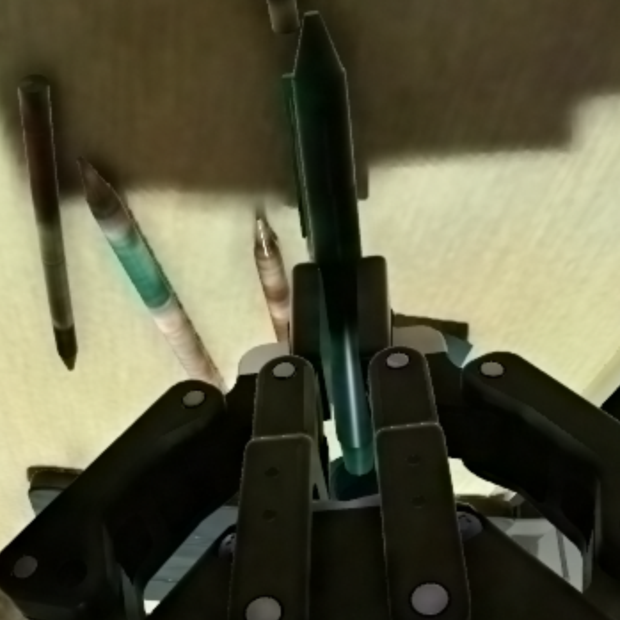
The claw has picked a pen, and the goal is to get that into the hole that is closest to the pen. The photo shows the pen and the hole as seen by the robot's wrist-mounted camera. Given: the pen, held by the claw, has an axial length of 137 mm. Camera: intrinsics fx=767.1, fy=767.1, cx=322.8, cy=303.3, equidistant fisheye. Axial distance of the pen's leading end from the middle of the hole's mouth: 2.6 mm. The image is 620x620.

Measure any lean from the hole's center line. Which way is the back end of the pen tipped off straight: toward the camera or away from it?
The back end is tipped away from the camera.
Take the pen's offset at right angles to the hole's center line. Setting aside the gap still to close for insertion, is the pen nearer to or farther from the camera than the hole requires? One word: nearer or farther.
farther
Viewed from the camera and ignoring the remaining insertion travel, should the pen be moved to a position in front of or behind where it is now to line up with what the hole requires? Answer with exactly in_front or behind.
in_front
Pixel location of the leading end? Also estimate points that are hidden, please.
[359, 464]
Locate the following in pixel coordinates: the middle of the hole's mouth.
[361, 486]
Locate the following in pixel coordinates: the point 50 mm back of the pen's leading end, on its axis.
[346, 338]
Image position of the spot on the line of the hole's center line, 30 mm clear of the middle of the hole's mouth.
[356, 443]
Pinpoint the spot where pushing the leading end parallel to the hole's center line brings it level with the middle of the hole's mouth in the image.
[359, 468]
